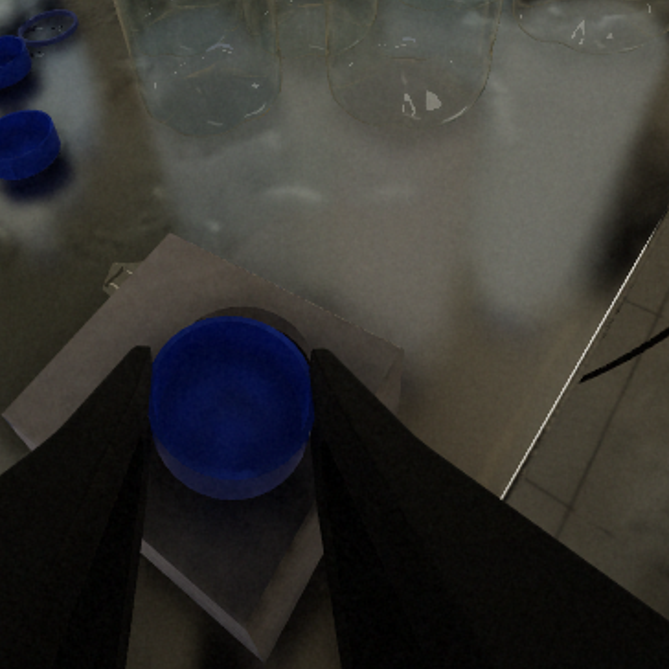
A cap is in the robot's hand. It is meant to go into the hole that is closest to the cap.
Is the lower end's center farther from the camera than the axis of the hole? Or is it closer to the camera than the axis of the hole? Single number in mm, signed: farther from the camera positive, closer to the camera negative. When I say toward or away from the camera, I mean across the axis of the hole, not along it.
-12.6
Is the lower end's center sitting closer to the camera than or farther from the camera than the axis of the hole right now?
Closer
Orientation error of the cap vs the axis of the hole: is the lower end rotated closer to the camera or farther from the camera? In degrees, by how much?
Farther, 2 deg
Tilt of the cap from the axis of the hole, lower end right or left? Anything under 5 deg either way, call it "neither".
Left
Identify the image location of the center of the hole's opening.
(237, 372)
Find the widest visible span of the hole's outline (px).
154 px
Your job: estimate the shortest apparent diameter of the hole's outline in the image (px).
142 px
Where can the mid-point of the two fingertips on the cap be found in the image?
(230, 375)
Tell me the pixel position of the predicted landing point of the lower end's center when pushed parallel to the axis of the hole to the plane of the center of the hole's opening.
(235, 435)
